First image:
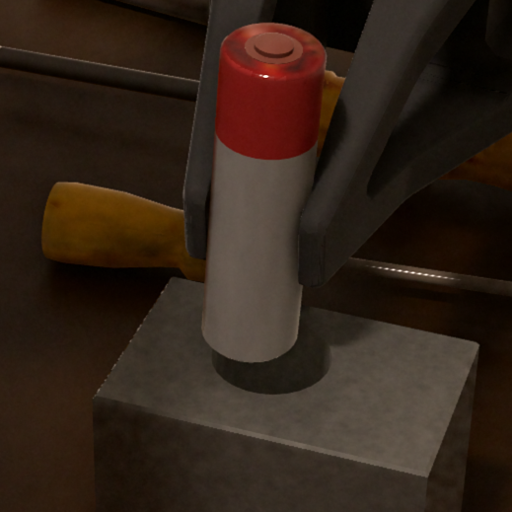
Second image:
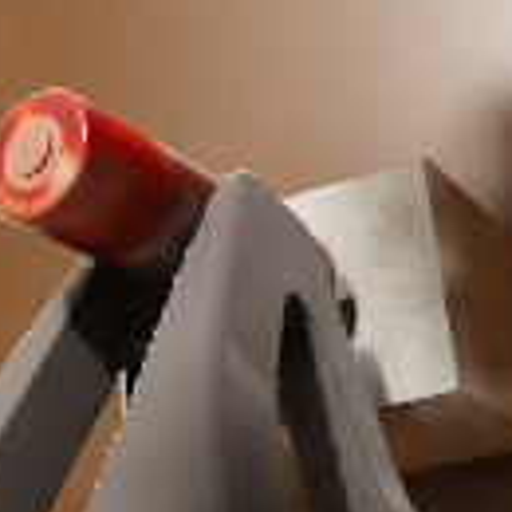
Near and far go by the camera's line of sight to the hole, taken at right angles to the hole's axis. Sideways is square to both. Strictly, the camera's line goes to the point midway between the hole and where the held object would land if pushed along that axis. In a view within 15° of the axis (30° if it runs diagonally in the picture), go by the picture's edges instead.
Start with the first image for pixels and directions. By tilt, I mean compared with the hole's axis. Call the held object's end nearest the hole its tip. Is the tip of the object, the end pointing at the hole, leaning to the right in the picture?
No

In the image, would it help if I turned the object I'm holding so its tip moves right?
Yes

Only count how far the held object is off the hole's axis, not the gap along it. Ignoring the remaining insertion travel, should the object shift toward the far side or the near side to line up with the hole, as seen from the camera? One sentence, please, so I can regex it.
It should shift toward the far side.

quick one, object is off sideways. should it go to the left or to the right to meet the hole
to the right

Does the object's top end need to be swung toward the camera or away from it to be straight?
The top end needs to be swung away from the camera.

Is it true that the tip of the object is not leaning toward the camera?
Yes

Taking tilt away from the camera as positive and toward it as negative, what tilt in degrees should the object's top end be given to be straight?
+3°
